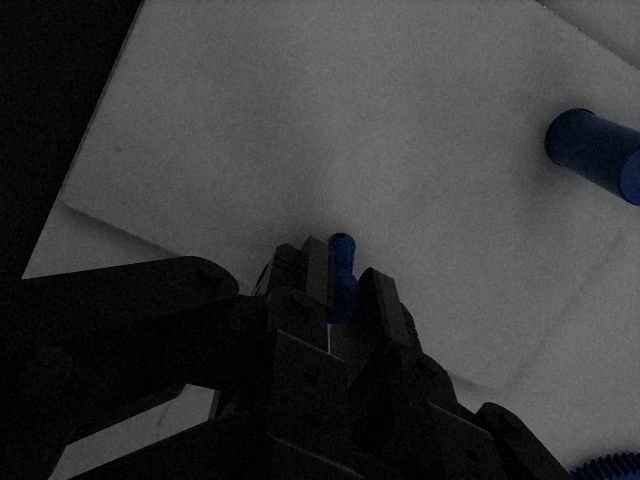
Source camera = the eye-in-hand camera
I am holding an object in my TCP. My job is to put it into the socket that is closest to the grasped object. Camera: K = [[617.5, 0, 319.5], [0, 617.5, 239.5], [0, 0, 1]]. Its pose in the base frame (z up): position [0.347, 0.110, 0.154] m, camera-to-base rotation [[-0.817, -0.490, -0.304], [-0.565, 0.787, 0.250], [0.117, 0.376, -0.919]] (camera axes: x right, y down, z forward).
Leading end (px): (340, 249)
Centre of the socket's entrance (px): (340, 247)
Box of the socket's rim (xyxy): [324, 233, 355, 261]
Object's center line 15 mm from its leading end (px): (336, 276)
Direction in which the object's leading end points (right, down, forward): [0.10, -0.46, 0.88]
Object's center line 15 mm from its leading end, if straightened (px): (349, 271)
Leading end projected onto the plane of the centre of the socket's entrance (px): (339, 247)

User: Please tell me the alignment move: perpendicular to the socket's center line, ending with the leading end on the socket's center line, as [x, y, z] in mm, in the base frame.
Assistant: [0.0, 0.0, 0.0]

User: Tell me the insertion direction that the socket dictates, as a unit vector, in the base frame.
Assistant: [0.00, 0.00, -1.00]

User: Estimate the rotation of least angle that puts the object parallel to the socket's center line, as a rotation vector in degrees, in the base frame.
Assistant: [12, -7, 0]

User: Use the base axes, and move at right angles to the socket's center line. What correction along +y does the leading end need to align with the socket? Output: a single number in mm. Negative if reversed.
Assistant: 0.0

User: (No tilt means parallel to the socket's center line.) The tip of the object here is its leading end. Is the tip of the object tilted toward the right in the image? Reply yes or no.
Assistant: yes

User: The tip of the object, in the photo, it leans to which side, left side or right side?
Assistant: right
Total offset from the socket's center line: 0.0 mm
